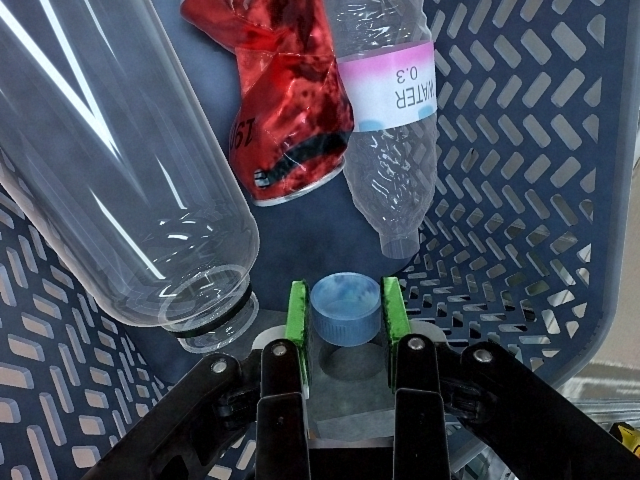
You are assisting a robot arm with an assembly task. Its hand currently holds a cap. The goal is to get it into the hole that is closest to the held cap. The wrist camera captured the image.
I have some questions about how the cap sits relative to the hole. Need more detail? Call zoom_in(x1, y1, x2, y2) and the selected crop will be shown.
zoom_in(270, 260, 450, 440)
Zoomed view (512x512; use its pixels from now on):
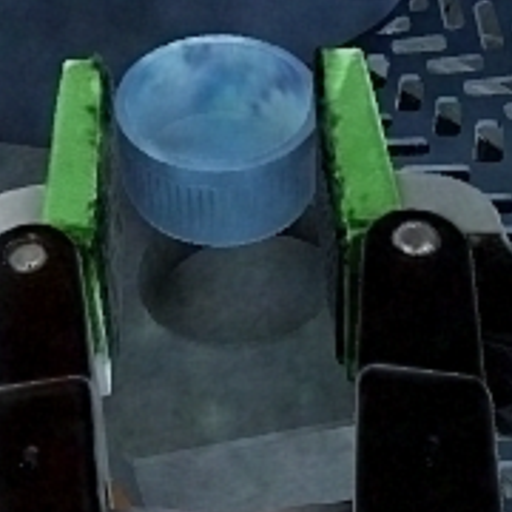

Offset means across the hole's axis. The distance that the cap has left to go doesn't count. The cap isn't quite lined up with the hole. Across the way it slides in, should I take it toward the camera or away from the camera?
away

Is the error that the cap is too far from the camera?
No

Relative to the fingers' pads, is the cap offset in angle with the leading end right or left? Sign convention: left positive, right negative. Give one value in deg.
1

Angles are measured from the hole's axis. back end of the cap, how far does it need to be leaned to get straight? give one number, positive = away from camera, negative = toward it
+8°

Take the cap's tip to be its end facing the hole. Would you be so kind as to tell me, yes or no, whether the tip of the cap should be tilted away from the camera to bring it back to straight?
No

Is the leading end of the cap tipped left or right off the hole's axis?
left

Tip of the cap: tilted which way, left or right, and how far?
8° to the left
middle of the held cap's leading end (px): (220, 177)
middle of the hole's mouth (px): (240, 262)
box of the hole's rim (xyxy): [137, 192, 347, 346]
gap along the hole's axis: 19.8 mm
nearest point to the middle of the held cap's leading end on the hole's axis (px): (219, 167)
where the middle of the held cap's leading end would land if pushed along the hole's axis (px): (242, 273)
